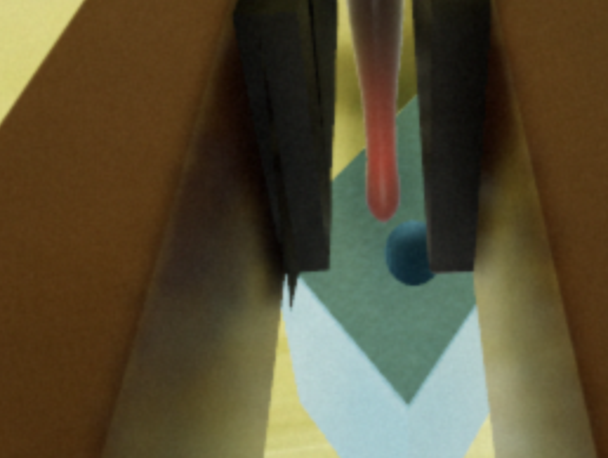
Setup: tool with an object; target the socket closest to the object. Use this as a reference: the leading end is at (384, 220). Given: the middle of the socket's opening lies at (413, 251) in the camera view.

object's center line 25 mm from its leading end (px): (380, 128)
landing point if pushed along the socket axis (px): (384, 228)
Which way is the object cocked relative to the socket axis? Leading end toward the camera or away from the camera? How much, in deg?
1 degree away
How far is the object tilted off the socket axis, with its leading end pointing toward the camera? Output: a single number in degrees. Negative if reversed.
-1
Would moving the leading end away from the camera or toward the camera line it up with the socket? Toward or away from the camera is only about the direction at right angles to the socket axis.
toward
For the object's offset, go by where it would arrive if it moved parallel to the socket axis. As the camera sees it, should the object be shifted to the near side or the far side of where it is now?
the near side
